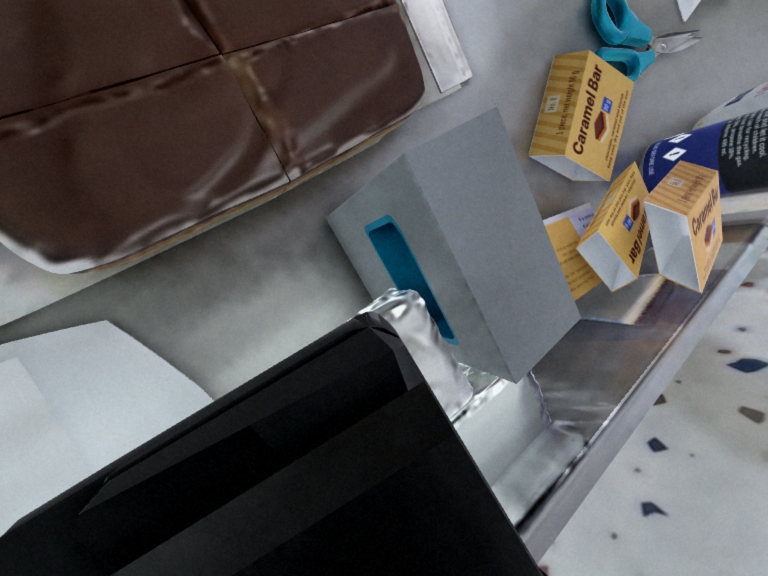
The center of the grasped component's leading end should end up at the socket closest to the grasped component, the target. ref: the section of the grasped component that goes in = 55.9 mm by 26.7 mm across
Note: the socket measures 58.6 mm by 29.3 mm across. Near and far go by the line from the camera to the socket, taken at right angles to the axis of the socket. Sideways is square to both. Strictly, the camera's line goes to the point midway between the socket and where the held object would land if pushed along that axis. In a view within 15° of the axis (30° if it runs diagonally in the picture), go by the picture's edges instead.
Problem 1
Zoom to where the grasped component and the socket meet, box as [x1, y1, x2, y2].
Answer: [220, 150, 580, 510]
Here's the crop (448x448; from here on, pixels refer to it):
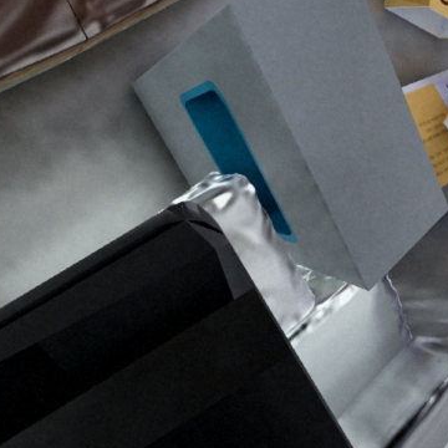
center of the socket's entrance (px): [236, 166]
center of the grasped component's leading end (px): [268, 233]
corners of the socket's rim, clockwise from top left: [182, 102], [216, 87], [295, 238], [250, 225]
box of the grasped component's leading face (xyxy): [223, 171, 317, 295]
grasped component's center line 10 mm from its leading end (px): [247, 250]
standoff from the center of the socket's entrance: 5.0 mm
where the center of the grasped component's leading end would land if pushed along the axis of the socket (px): [278, 225]
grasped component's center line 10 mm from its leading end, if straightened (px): [247, 250]
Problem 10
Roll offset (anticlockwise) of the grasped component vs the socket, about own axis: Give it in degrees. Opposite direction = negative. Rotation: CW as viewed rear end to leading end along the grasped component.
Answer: -1
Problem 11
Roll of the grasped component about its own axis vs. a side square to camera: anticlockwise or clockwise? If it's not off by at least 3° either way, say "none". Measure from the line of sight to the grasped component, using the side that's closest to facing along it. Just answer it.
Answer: clockwise
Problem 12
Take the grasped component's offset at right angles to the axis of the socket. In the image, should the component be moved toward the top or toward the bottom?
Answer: Top
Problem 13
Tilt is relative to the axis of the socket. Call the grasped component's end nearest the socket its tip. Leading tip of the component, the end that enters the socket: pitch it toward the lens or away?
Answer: Away
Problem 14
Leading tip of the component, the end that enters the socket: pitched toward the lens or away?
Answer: Toward the lens
